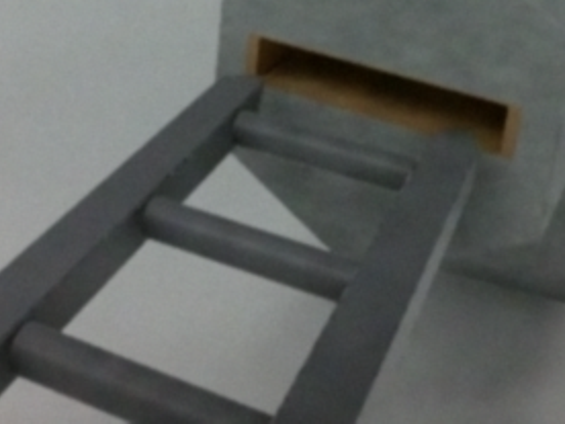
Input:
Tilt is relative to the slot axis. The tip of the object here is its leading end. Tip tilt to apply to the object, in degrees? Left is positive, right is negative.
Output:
-4°

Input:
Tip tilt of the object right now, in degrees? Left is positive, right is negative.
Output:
+4°

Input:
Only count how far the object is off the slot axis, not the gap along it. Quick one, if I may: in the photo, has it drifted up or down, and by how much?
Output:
Down, 1.6 mm

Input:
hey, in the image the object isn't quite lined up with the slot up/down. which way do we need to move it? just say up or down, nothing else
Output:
up

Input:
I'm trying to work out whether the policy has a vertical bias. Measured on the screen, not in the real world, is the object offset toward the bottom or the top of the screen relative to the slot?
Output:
Bottom

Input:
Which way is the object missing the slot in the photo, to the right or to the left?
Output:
It's missing it to the left.

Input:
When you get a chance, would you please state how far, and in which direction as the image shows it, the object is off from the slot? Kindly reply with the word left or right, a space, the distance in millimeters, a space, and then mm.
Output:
left 1.4 mm

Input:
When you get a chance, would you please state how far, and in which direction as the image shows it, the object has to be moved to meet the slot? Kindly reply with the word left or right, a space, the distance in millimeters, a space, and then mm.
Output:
right 1.4 mm
